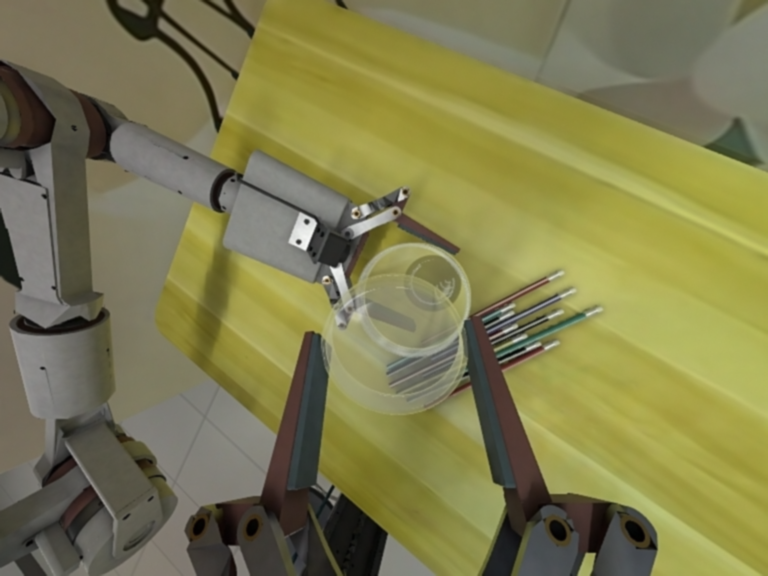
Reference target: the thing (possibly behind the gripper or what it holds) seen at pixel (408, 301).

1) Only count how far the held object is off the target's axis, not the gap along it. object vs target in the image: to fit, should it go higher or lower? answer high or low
high
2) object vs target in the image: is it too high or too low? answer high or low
low
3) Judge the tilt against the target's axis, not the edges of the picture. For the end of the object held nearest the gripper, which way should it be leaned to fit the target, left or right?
left
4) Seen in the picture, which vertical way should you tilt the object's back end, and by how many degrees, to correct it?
Up, 9°
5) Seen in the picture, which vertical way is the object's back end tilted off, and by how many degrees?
Down, 9°
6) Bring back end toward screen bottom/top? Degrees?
Toward screen top, 9°
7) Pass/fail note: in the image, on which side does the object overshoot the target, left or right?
Left
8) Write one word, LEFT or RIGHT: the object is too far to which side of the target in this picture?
LEFT
